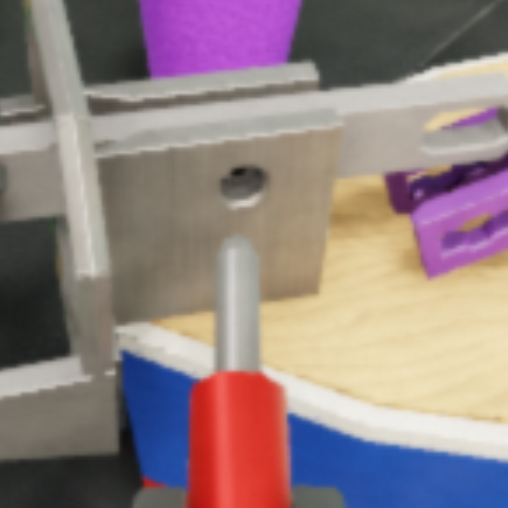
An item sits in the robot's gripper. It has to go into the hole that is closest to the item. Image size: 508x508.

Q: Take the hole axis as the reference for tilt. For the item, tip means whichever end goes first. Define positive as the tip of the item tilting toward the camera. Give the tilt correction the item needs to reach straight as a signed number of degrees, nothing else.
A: -2

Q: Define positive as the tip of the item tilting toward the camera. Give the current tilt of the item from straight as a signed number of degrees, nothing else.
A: 2

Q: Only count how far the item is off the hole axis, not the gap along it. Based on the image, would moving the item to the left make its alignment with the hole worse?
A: Yes

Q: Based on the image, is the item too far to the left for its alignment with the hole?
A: Yes

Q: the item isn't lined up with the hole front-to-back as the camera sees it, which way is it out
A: forward, toward the camera

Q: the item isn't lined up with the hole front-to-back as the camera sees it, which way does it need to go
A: back, away from the camera

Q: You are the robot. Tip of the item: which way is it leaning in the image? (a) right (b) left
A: a

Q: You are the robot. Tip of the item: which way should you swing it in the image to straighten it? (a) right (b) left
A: b
